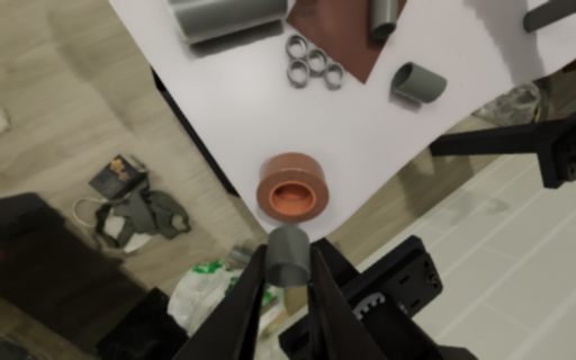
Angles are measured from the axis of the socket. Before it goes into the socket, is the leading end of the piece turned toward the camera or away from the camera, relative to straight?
away
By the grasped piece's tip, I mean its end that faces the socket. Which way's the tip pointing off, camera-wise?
Away from the camera.
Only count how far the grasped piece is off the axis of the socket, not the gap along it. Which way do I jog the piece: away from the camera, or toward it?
toward
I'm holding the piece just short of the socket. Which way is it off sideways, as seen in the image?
Left.
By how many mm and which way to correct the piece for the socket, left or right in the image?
1.9 mm right
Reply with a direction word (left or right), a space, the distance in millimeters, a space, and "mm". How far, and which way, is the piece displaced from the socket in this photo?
left 1.9 mm
